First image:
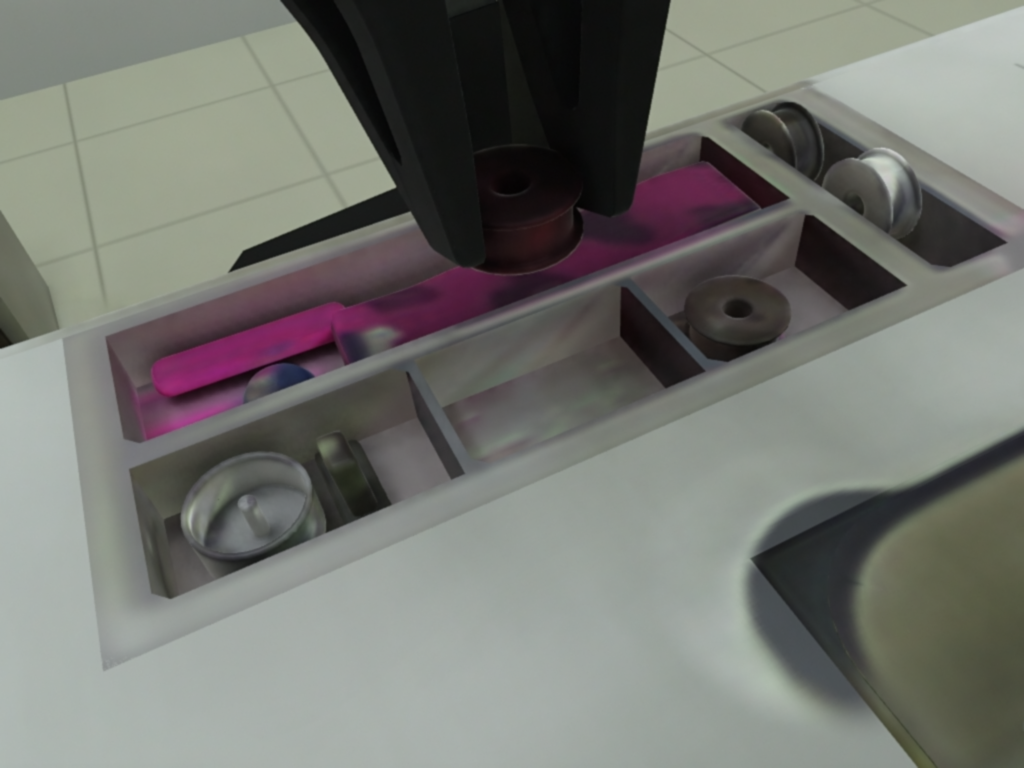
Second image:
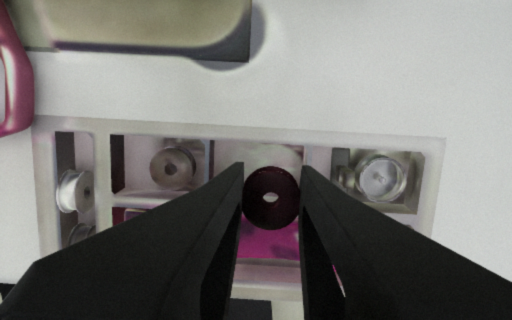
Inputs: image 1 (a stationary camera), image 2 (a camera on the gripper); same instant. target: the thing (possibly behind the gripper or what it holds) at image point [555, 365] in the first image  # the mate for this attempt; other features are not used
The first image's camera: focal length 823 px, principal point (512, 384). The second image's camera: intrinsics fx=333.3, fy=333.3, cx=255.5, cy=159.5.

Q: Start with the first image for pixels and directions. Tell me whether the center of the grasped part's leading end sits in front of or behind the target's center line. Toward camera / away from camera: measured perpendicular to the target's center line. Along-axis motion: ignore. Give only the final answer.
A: In front

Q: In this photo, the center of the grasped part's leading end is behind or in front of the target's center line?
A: In front
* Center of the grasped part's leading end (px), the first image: (514, 231)
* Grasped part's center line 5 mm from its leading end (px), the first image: (512, 203)
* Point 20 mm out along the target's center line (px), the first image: (550, 278)
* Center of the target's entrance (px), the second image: (257, 174)
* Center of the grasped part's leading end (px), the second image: (270, 194)
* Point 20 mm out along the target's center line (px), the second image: (255, 185)
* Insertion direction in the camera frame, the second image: [0.03, -0.18, 0.98]
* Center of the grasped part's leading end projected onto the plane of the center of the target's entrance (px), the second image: (269, 174)
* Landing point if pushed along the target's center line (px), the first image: (529, 378)
